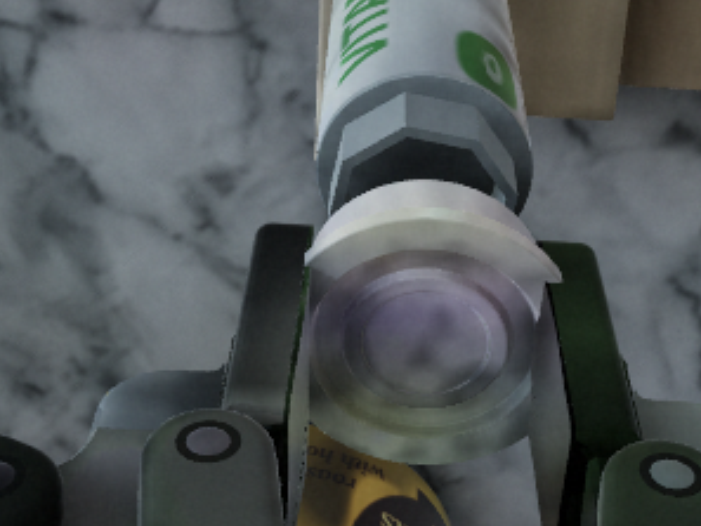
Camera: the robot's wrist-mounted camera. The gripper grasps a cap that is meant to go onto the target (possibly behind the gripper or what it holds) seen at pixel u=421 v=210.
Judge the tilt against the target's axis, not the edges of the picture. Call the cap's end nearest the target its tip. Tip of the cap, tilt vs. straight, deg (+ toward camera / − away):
2°
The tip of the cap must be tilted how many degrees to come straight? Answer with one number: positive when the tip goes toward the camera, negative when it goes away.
-2°
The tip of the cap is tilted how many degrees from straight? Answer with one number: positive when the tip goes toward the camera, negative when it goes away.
+2°
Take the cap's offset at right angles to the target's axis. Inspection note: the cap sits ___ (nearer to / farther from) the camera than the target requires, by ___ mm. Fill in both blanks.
Farther from, 5 mm
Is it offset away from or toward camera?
Away
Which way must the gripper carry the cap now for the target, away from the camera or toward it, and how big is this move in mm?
Toward the camera, 5 mm.
